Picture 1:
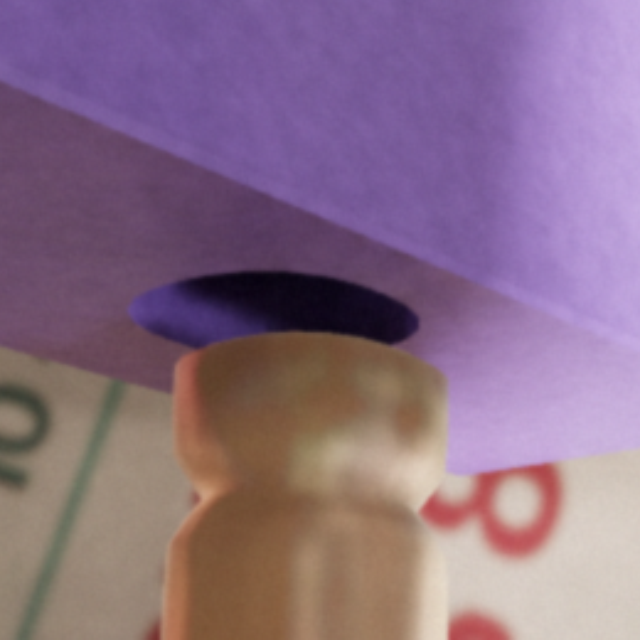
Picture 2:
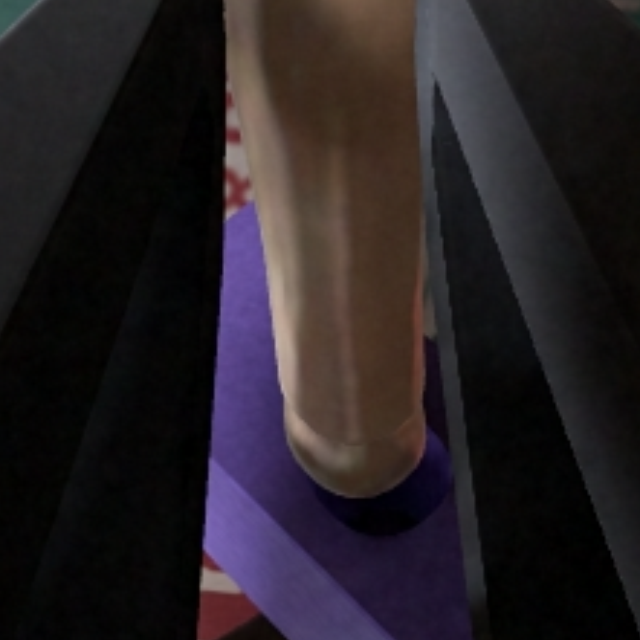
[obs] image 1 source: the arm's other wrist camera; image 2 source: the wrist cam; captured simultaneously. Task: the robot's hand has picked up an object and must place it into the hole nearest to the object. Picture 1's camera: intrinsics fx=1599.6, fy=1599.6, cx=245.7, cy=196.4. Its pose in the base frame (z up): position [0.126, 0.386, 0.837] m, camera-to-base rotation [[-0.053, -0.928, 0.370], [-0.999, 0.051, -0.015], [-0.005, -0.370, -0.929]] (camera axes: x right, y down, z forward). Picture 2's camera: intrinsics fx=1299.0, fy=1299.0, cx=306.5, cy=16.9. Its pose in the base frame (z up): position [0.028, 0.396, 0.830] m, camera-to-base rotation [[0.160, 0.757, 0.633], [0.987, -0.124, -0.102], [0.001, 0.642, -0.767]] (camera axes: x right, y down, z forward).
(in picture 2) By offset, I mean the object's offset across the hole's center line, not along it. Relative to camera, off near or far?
Far
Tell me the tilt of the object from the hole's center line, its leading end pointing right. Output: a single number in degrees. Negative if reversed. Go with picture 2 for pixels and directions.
-1
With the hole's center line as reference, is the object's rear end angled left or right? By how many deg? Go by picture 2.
Right, 1°
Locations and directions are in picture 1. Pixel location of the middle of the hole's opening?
(274,319)
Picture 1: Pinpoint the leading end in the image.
(313,368)
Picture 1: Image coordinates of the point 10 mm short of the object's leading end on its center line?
(307,555)
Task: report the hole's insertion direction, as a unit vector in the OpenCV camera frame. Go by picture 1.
[0.02, -0.93, 0.37]
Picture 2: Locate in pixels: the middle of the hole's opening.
(377,465)
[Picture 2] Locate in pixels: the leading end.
(355,435)
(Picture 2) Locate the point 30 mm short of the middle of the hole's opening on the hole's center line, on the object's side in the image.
(360,285)
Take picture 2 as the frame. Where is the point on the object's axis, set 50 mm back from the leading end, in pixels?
(329,91)
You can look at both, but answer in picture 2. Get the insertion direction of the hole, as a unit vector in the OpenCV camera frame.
[0.09, 0.76, 0.64]
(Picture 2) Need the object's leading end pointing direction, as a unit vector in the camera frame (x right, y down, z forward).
[0.07, 0.76, 0.64]
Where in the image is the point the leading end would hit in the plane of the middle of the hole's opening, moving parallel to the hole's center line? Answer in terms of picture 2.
(356,445)
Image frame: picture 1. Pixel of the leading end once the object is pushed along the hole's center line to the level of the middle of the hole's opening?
(313,334)
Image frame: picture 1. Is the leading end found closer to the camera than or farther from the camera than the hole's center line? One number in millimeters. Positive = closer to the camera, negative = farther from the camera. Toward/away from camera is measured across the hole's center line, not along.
-2.6
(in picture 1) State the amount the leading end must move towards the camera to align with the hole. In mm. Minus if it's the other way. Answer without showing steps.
2.6
